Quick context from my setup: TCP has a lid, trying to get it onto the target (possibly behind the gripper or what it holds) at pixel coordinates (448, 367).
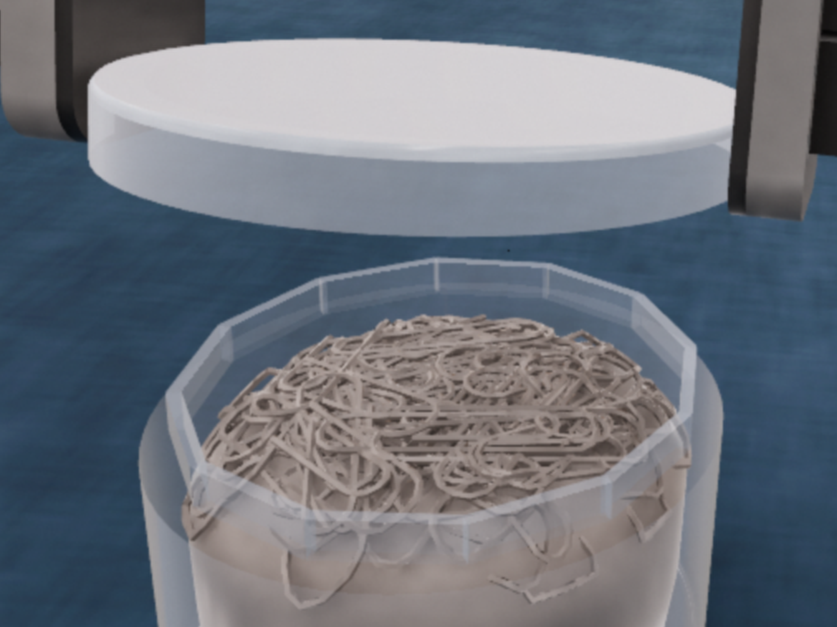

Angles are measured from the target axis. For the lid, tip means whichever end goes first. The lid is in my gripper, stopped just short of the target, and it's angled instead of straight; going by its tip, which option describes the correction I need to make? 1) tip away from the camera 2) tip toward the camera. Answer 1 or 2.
1

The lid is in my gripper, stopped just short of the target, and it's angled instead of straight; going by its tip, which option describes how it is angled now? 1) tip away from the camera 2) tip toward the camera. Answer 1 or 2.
2

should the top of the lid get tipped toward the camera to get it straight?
yes

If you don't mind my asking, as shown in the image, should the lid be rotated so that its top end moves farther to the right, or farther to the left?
Its top end should move 3° farther to the left.

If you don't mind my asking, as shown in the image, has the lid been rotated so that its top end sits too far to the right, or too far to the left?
Its top end sits 3° too far to the right.

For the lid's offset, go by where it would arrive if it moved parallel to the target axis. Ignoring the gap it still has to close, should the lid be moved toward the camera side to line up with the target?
No

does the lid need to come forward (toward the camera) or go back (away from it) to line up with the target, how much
back, 2.6 mm
